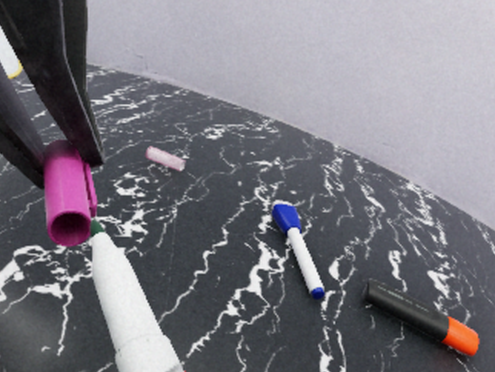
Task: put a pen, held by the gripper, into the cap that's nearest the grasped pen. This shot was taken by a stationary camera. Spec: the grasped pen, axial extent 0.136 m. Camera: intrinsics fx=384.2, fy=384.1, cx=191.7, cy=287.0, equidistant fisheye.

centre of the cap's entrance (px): [69, 229]
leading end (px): [93, 220]
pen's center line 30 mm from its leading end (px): [131, 323]
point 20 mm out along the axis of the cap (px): [78, 289]
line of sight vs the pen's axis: 40 degrees
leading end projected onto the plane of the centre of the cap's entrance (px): [92, 216]
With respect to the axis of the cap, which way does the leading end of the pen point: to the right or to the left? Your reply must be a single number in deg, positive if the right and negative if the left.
-5
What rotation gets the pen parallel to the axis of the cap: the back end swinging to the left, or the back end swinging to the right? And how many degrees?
left, 5 degrees
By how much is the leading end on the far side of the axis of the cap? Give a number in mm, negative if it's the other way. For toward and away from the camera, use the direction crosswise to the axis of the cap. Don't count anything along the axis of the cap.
-2.4
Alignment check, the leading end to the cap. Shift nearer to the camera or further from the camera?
further
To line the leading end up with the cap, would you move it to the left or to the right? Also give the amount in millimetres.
left, 5.8 mm
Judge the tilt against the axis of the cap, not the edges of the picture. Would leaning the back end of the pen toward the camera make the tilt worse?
No
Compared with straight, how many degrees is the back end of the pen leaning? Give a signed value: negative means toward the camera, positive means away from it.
+3°
